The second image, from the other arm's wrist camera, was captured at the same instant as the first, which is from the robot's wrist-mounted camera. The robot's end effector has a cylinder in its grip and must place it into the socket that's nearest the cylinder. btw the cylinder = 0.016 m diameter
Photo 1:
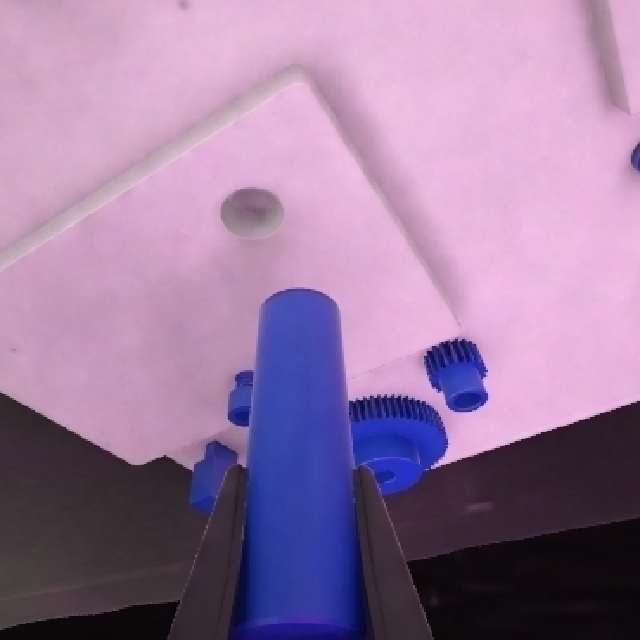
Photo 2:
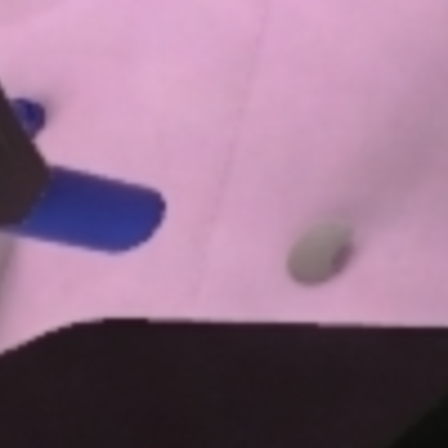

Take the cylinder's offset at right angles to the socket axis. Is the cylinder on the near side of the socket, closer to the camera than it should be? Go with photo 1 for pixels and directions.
Yes
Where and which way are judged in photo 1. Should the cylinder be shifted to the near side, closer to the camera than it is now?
No
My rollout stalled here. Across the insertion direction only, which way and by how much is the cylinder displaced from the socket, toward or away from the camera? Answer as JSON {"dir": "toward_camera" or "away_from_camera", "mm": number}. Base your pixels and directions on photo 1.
{"dir": "toward_camera", "mm": 4.3}
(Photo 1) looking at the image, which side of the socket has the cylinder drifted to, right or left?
right
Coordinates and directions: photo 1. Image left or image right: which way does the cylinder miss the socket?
Image right
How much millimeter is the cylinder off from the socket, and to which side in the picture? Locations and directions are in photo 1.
10.3 mm to the right
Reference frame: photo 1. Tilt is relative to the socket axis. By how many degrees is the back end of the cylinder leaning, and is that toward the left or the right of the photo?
3°, toward the left.
